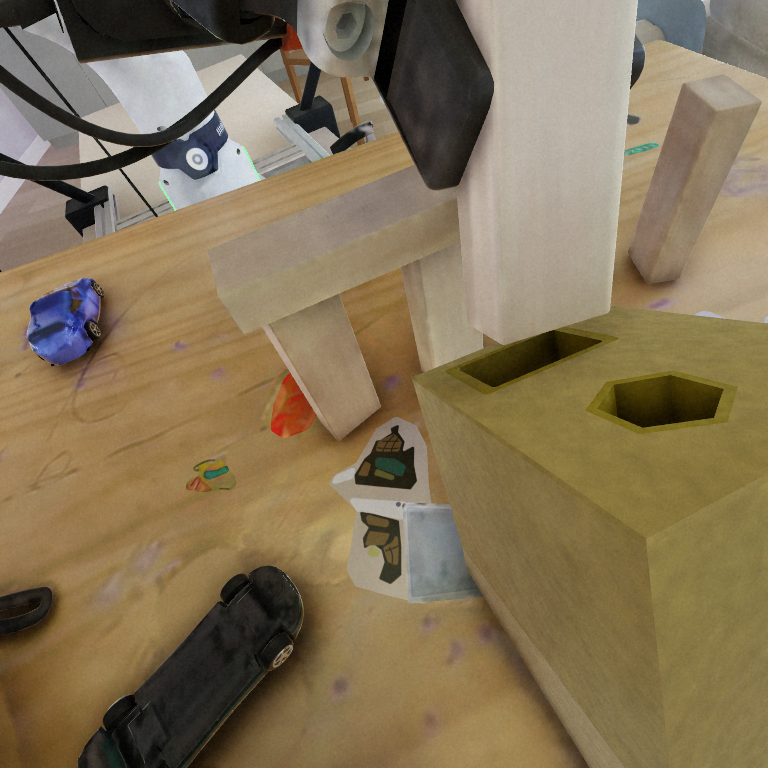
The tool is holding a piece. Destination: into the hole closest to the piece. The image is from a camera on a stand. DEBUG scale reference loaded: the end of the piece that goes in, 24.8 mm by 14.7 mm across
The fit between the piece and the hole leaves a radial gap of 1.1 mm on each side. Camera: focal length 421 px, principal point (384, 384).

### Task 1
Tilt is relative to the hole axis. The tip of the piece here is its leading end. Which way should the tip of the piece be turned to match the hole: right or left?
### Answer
Right
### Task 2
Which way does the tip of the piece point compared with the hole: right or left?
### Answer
Left
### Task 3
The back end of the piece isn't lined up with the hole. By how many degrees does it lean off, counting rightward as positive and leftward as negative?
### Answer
+9°
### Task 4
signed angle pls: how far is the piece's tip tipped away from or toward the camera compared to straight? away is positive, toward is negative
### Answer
+6°
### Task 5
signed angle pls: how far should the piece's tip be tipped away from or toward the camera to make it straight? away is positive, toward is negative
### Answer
-6°
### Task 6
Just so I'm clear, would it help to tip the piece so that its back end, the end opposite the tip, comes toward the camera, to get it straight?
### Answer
No
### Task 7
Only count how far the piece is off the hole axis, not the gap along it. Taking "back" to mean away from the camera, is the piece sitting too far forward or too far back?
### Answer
too far forward
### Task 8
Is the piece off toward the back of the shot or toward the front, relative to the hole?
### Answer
Toward the front
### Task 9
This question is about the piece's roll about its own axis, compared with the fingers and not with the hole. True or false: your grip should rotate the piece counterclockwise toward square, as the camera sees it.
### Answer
True
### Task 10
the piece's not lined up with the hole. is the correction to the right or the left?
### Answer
to the left
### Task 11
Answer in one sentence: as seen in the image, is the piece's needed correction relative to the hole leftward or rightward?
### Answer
Its needed correction is leftward.
